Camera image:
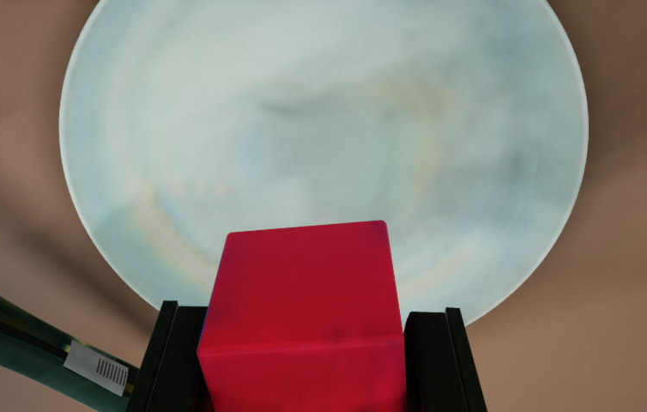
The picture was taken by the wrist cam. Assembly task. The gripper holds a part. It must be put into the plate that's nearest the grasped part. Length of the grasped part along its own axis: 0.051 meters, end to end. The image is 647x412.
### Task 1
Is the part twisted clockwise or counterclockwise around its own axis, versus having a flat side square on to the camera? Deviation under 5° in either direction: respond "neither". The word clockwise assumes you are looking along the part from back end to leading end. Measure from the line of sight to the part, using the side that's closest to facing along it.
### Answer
counterclockwise
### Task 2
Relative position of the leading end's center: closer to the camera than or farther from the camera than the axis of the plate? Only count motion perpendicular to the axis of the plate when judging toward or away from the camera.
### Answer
farther
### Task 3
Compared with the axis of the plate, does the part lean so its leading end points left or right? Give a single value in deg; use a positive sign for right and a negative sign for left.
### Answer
0
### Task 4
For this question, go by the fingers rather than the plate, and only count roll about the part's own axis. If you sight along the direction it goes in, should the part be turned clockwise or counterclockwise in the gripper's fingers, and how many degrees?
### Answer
Clockwise, 8 degrees
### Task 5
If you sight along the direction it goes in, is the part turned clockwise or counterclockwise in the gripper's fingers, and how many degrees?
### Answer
Counterclockwise, 8 degrees
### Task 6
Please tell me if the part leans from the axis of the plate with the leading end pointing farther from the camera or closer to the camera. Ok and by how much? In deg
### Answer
1° farther
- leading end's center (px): [314, 284]
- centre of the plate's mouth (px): [321, 185]
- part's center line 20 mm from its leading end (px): [312, 328]
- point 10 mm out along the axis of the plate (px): [321, 200]
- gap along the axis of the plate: 30 mm
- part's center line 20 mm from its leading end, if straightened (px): [313, 328]
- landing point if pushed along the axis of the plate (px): [315, 231]
